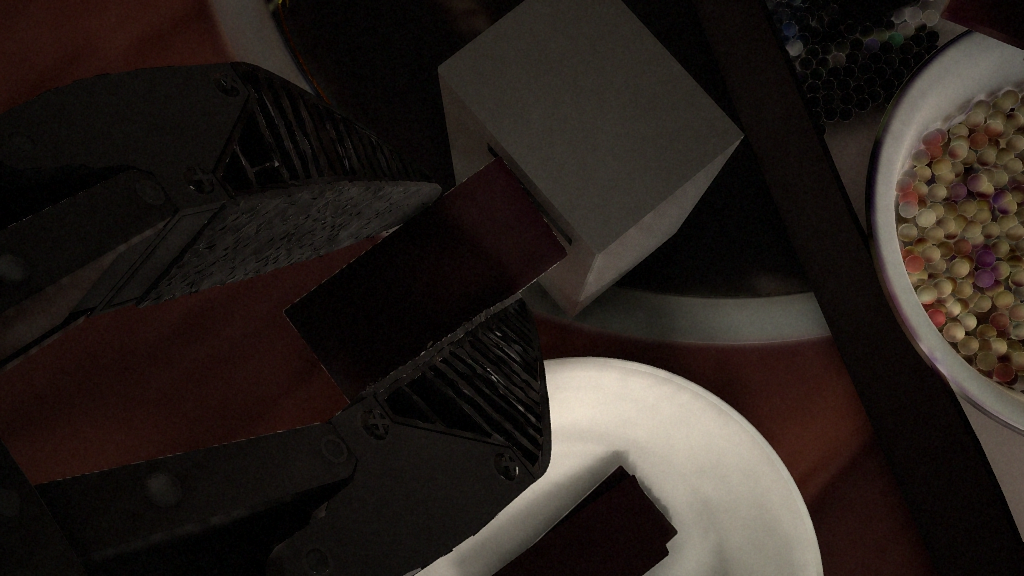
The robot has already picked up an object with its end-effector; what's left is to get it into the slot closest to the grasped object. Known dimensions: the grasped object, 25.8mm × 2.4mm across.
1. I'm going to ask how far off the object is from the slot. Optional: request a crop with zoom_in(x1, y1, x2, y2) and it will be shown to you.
zoom_in(310, 0, 800, 490)
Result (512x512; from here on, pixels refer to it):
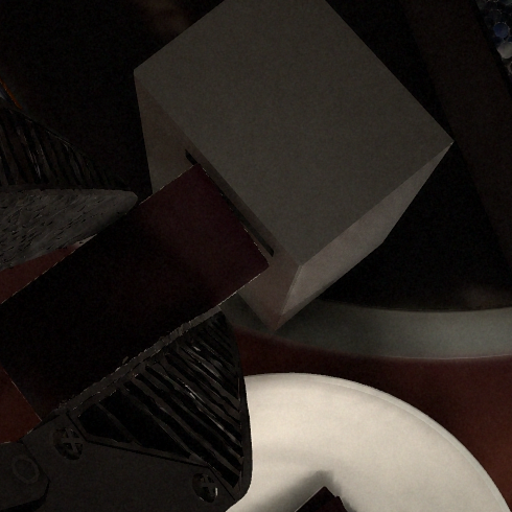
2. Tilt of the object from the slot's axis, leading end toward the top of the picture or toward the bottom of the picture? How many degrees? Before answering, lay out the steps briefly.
Leading end at [234, 214]
50 mm back along its center line: [32, 360]
If it were straight, that would be at [40, 370]
The difference has a component of 12.0 px toward the top of the picture
At about 5.12 px/mm, that's 12.0 / 5.12 = 2.3 mm
Its rear end leans asin(2.3 / 50) = 3° that way, so its leading end points toward the bottom of the picture
=> down, 3°
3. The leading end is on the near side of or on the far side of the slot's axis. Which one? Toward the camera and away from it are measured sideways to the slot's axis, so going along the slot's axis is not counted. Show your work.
Leading end at [234, 214], slot at [229, 202]
Gap along the axis ≈ 1.7 mm
Pushed straight in, it lands at [240, 209]
Its miss has a component of 5.4 px to the near side
Scale that way ≈ 0.99 px/mm
Offset = 5.4 / 0.99 = 5.5 mm
=> near side
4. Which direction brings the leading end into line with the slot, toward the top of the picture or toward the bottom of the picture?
up
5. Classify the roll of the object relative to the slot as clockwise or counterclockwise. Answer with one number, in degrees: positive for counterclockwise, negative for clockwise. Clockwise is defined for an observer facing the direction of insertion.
-14
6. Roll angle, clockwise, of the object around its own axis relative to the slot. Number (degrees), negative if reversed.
14
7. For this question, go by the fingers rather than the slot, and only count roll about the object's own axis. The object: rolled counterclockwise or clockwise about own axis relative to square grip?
clockwise
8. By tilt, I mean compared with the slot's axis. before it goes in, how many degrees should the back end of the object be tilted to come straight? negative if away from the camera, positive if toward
-4°
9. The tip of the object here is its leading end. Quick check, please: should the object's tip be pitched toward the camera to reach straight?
Yes
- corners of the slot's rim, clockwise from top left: [185, 148], [274, 251], [272, 257], [185, 156]
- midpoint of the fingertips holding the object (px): [164, 265]
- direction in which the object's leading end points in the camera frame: [0.79, -0.58, 0.20]
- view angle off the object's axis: 74°
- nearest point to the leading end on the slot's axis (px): [222, 208]
